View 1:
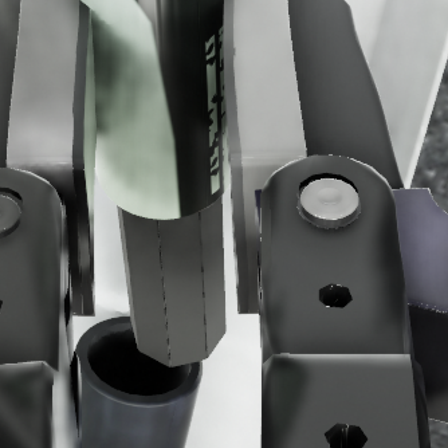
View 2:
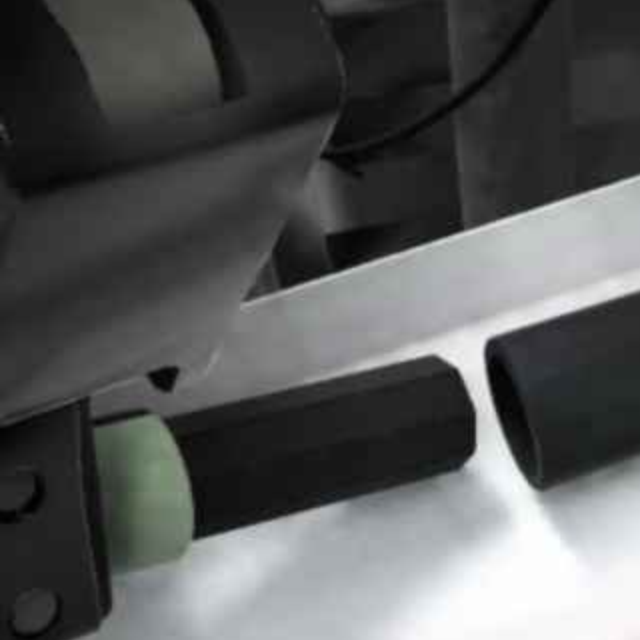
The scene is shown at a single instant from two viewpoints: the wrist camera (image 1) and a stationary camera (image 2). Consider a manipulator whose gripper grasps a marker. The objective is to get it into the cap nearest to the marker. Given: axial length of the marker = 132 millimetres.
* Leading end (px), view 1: (178,325)
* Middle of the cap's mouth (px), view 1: (139,358)
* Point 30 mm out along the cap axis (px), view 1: (169,194)
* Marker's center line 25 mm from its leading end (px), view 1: (170,221)
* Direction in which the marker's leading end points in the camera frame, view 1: [0.07, 0.64, 0.77]
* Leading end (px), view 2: (446,412)
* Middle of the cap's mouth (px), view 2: (512,415)
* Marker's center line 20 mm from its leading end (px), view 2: (294,450)
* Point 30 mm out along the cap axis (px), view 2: (265,499)
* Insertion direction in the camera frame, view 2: [0.92, -0.31, 0.25]
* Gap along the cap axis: 7 mm
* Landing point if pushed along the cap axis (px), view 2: (498,394)
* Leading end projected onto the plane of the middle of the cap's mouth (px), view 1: (171,359)

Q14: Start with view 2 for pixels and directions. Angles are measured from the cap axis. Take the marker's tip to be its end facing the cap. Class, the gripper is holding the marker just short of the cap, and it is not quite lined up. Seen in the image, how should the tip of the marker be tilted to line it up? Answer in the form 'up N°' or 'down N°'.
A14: up 4°

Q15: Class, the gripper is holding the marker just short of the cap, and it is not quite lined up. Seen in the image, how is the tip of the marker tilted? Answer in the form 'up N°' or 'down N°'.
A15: down 4°

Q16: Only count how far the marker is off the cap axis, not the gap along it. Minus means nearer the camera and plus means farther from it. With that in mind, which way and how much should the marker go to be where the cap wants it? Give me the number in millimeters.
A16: -4 mm

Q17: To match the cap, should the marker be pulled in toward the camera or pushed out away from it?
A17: Pulled in

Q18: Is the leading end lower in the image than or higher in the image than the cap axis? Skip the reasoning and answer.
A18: Higher

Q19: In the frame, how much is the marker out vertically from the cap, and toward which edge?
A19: 3 mm, toward the top edge

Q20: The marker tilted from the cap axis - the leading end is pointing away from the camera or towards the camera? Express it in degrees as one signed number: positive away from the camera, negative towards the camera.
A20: 19

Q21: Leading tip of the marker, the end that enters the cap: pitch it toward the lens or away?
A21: Toward the lens

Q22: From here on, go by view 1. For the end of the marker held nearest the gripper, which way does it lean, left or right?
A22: left

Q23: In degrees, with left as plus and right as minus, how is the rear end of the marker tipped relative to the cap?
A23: +9°

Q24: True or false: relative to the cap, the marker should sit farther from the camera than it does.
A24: False

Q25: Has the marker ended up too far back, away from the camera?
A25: Yes
